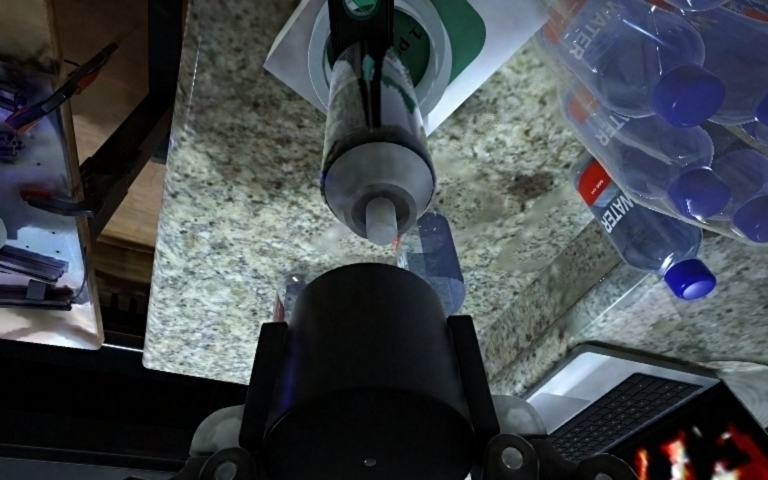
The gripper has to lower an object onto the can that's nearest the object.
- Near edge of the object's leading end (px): [364, 261]

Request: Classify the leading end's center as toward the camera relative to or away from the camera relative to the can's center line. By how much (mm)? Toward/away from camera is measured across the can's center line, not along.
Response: Away, 7.9 mm

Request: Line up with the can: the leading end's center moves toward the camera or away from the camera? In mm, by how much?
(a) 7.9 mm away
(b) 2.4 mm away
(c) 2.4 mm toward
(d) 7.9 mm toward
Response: d

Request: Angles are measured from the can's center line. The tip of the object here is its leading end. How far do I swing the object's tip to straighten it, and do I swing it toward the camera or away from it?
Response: 11°, toward the camera

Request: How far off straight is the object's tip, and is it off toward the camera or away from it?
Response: 11°, away from the camera
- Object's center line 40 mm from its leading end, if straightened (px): [372, 450]

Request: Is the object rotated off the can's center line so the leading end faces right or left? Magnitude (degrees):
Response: 0°
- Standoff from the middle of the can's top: 36.2 mm
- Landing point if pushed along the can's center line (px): [366, 252]
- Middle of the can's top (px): [382, 236]
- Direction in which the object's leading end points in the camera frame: [-0.04, -0.50, 0.86]
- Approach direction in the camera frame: [-0.05, -0.66, 0.75]
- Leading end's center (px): [368, 326]
